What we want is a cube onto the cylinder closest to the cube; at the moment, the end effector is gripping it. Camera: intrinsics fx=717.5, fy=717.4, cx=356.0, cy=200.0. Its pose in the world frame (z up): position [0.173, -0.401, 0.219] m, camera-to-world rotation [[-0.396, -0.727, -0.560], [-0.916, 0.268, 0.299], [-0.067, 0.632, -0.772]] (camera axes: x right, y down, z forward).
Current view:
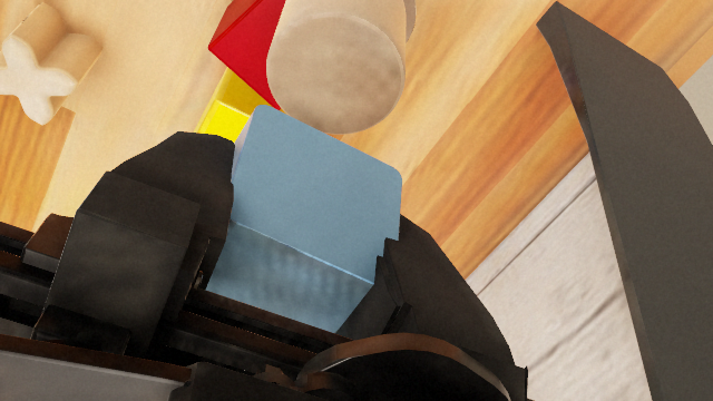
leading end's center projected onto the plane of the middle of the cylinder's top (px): (309, 130)
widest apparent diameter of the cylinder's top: 139 px
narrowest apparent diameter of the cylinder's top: 121 px

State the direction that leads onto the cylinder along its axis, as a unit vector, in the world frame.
[0.00, 0.00, -1.00]

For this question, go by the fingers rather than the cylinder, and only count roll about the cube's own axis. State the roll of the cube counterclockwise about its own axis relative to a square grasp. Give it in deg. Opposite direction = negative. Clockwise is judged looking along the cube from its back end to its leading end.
-6
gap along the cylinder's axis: 19.0 mm
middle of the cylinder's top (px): (334, 79)

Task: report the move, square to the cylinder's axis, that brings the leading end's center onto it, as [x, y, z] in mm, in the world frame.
[9.4, -10.3, 0.0]

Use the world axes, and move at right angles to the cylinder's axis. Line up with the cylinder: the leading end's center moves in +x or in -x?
+x

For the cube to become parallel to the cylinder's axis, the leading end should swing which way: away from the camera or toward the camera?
away
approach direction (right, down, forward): [0.07, -0.63, 0.77]

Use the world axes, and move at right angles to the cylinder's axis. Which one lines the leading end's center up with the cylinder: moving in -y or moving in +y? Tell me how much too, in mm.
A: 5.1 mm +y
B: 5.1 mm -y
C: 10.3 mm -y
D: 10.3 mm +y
C
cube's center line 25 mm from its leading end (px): (275, 284)

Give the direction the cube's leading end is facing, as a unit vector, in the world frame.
[0.08, -0.06, -1.00]

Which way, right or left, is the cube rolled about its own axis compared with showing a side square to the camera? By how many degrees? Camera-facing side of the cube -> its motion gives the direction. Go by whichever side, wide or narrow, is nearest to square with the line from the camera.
right, 17°
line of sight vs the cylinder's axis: 30°
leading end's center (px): (298, 184)

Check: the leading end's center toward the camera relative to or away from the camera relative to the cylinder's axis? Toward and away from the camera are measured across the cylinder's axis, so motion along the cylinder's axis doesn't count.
away

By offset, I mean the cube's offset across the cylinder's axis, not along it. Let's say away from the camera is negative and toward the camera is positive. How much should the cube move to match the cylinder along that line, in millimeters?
+13.6 mm
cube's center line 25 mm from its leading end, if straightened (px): (278, 275)
